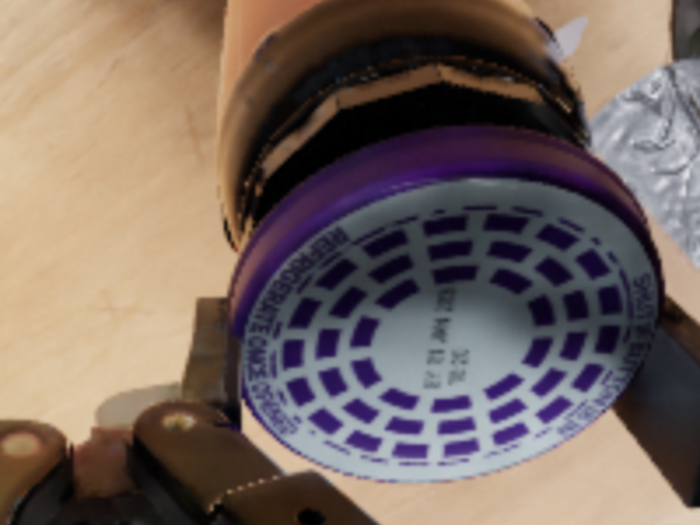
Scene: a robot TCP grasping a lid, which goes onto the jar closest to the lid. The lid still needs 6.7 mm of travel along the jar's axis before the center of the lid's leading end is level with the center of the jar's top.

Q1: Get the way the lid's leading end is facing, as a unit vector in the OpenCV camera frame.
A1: [0.01, -0.47, 0.88]

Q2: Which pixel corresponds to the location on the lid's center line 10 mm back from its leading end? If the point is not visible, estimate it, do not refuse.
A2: [455, 353]

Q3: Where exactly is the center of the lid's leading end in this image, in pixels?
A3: [444, 307]

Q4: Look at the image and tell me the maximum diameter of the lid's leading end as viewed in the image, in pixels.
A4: 435

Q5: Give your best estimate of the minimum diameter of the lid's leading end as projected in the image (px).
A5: 314

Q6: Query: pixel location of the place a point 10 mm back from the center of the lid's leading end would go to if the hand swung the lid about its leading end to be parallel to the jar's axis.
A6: [455, 345]

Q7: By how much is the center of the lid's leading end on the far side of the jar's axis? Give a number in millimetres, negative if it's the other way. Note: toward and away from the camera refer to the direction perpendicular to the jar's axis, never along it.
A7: 4.4

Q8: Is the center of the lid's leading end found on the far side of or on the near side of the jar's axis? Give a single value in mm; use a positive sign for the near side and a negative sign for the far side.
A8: -4.4

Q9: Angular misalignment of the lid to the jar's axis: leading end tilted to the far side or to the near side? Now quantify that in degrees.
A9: 8° to the near side

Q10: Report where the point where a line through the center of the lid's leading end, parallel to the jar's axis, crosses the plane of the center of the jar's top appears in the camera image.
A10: [438, 284]

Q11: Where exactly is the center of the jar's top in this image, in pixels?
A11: [433, 261]

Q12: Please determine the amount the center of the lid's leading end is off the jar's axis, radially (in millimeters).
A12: 4.4
